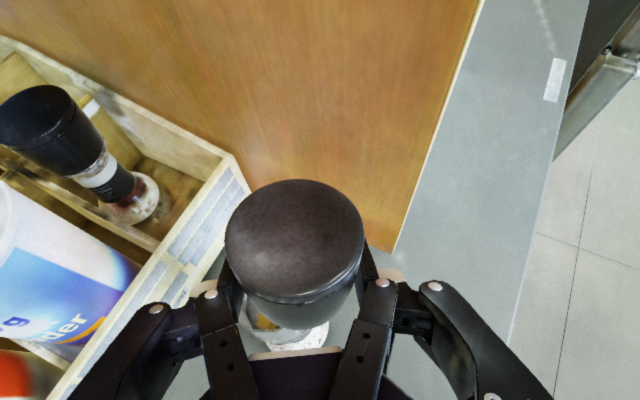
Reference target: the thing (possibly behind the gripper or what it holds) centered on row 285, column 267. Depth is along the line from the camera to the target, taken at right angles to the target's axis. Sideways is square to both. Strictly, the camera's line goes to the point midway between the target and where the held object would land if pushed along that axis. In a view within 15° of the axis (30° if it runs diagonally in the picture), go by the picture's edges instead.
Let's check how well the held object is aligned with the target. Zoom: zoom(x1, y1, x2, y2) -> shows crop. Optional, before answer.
zoom(180, 130, 450, 400)
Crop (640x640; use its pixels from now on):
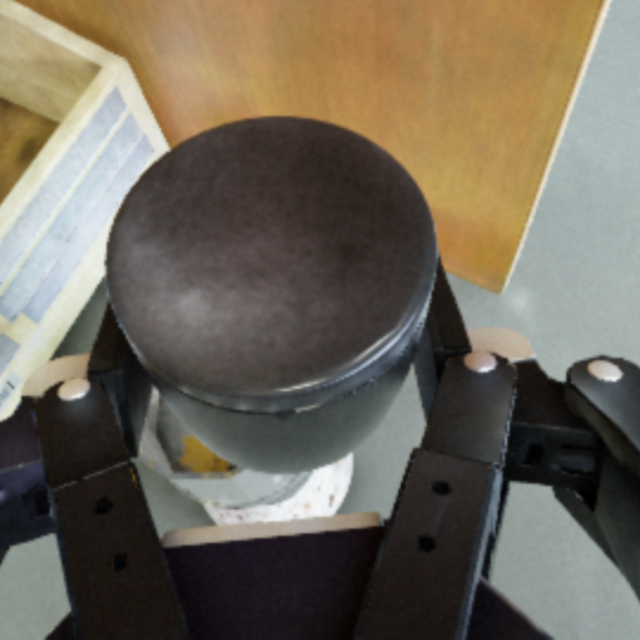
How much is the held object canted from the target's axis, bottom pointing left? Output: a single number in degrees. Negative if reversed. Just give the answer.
8
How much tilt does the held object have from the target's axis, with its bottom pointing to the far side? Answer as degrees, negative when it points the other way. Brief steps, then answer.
Bottom at [286, 359]
50 mm back along its center line: [269, 234]
If it were straight, that would be at [254, 281]
The difference has a component of 33.9 px to the far side
At about 5.34 px/mm, that's 33.9 / 5.34 = 6.3 mm
Its top leans asin(6.3 / 50) = 7° that way, so its bottom points to the near side
So: -7
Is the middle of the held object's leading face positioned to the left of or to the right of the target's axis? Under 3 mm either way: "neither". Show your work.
Bottom at [286, 359], target at [207, 367]
Gap along the axis ≈ 6.7 mm
Pushed straight on, it lands at [290, 367]
Its miss has a component of 71.7 px right
Scale that way ≈ 4.43 px/mm
Offset = 71.7 / 4.43 = 16.2 mm
So: Right
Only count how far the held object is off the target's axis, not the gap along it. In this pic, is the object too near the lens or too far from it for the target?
Too near
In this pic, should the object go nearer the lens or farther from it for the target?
Farther
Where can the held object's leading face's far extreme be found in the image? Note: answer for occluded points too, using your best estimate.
[232, 276]
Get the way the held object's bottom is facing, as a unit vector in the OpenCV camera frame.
[0.02, 0.62, 0.78]
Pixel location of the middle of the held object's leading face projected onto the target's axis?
[201, 360]
